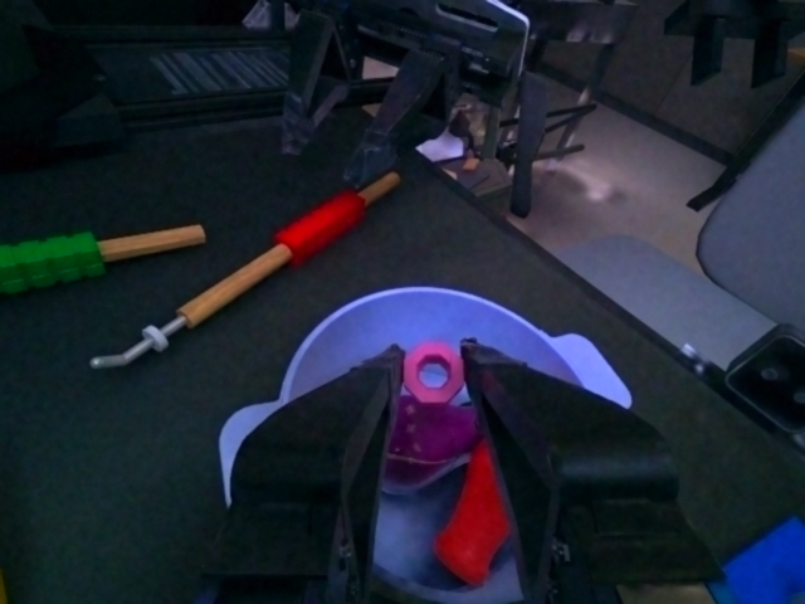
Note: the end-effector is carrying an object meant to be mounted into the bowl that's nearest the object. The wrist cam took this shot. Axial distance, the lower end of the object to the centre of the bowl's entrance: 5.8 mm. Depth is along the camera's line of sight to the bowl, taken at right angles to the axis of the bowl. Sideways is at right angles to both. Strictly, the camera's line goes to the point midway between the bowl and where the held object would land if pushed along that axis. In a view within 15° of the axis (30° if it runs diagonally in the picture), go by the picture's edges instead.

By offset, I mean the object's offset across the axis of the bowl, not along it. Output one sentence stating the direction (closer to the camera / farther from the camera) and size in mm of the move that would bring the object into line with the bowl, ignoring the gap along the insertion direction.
Move it 2 mm closer to the camera.
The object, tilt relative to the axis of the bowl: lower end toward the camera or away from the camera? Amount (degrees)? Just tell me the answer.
away, 28.4 degrees
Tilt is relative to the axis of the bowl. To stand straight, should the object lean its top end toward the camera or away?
away
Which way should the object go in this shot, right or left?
It should go right.
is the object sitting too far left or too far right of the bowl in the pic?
too far left
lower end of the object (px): (433, 378)
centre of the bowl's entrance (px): (451, 403)
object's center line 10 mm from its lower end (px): (433, 373)
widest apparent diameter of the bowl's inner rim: 337 px
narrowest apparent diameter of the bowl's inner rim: 279 px
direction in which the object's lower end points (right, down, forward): [0.06, 0.33, 0.94]
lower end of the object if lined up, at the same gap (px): (456, 395)
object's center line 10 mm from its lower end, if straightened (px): (440, 362)
